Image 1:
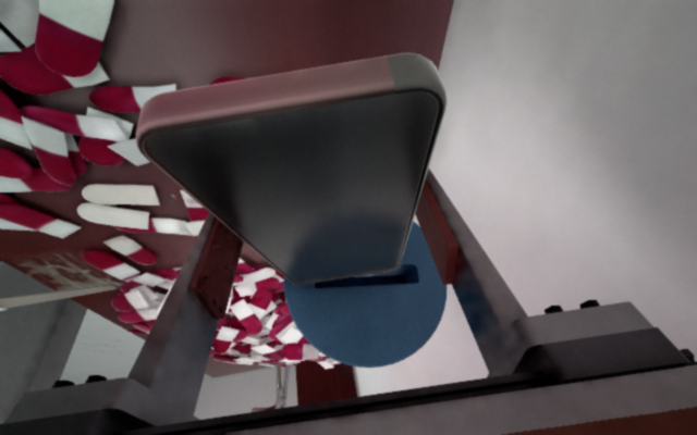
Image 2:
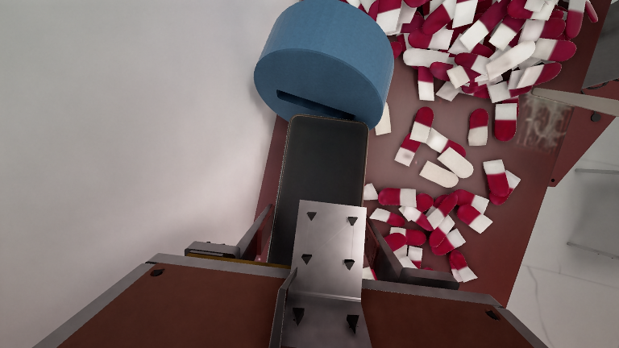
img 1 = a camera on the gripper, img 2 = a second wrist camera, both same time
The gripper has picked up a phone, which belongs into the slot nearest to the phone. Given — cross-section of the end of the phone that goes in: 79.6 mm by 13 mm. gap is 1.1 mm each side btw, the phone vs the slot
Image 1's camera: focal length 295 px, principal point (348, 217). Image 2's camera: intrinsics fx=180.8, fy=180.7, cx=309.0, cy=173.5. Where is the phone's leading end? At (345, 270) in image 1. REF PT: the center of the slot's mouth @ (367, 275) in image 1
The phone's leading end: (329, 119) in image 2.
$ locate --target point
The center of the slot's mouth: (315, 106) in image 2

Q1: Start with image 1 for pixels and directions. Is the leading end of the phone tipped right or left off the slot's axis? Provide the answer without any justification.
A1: Right
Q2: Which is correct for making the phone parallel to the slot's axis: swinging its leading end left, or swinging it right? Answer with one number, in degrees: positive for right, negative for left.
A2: -10
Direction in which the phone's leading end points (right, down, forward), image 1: [0.08, 0.42, 0.90]
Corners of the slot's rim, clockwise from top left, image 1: (313, 268), (416, 264), (419, 283), (314, 288)
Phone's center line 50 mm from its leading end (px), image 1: (338, 249)
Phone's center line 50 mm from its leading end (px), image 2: (323, 167)
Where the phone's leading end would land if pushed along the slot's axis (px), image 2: (331, 113)
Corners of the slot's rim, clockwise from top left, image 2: (276, 89), (357, 115), (352, 122), (277, 98)
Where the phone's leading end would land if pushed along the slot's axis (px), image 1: (345, 272)
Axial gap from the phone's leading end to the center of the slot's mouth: 7 mm
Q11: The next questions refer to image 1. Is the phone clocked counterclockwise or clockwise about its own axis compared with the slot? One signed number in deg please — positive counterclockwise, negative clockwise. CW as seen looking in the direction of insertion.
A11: 4
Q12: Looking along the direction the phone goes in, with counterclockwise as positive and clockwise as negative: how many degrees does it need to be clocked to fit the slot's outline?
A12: -4°
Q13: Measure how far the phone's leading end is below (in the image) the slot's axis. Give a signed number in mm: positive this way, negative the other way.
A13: -2
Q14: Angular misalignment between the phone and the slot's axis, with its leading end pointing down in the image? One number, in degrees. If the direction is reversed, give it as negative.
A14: 1
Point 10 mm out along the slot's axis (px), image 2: (312, 115)
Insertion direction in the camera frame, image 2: [0.30, -0.94, 0.19]
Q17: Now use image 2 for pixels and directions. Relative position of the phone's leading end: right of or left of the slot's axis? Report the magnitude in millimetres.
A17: Right, 17 mm
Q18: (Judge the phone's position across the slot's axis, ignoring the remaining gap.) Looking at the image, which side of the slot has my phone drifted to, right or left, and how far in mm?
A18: Right, 17 mm
